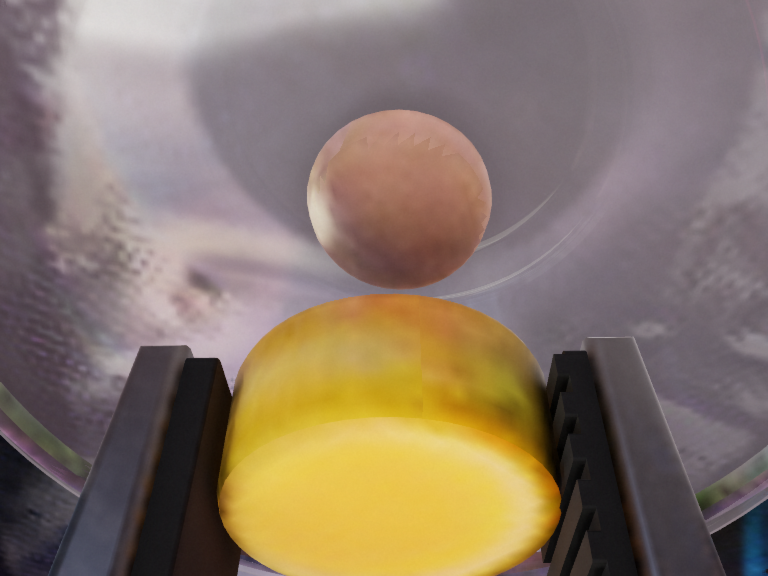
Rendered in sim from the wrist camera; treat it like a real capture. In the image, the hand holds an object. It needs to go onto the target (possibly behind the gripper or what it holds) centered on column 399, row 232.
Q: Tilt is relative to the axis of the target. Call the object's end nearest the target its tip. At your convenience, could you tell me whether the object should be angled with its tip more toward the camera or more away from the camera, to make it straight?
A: Away
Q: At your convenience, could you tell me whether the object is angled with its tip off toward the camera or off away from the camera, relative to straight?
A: Toward
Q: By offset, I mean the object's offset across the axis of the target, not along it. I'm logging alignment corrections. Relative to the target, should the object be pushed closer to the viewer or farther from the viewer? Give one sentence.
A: It should be pushed closer to the viewer.
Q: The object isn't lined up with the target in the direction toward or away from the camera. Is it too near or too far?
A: Too far
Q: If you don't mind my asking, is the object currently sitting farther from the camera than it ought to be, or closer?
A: farther
